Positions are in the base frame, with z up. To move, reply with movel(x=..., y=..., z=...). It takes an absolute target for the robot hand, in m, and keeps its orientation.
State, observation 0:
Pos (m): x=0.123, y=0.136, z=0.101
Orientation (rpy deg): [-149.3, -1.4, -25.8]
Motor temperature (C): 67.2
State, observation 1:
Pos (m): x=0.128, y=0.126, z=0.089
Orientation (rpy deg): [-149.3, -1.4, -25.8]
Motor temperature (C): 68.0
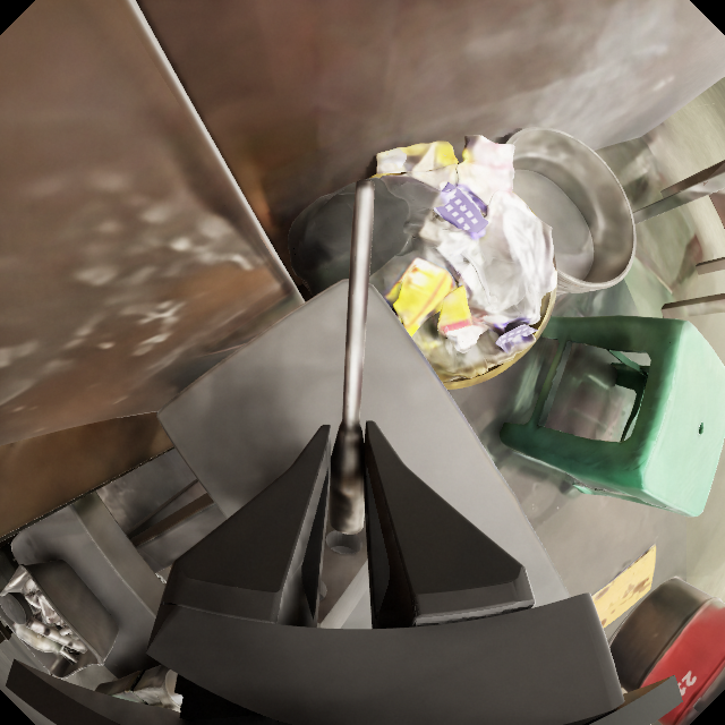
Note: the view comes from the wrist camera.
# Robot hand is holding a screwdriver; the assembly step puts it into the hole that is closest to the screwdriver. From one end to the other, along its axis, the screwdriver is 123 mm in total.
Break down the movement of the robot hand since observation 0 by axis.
x=0.005, y=-0.010, z=-0.012
